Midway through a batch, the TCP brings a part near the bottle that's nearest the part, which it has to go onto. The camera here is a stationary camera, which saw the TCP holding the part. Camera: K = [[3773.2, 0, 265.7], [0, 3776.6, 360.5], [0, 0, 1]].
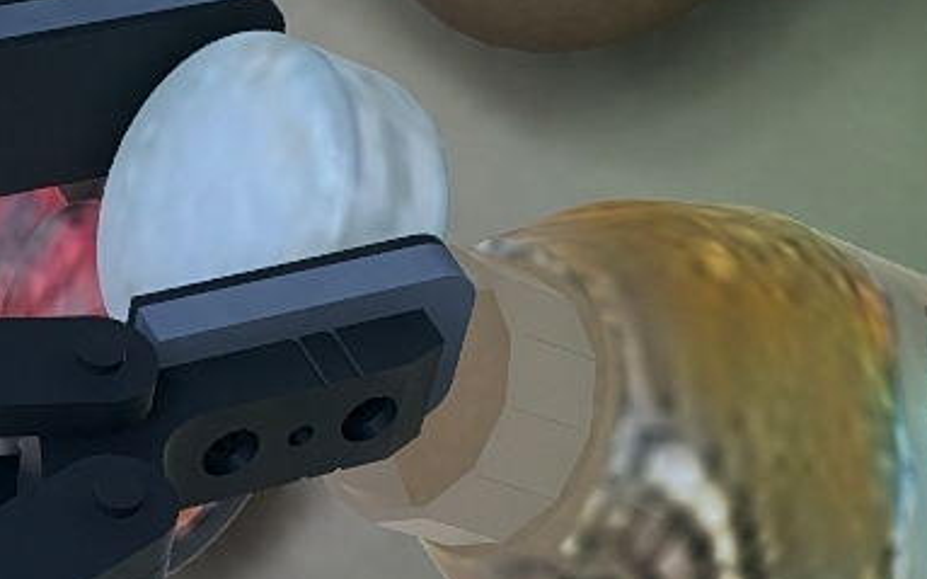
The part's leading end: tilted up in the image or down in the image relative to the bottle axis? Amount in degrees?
Down, 1°
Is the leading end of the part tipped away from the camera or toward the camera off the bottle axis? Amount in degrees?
Toward, 1°
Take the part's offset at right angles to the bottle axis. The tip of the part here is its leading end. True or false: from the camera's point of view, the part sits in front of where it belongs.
True
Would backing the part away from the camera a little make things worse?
No
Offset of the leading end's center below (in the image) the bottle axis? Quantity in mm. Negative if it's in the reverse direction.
-12.0
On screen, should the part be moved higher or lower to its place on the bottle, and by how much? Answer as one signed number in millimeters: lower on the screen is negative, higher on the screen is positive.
-12.0 mm
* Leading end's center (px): (321, 240)
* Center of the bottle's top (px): (410, 382)
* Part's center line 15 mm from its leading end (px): (225, 204)
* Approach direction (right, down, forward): [0.70, 0.22, 0.68]
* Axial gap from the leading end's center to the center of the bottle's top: 24.3 mm
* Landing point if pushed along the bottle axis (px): (467, 291)
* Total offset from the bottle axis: 12.7 mm
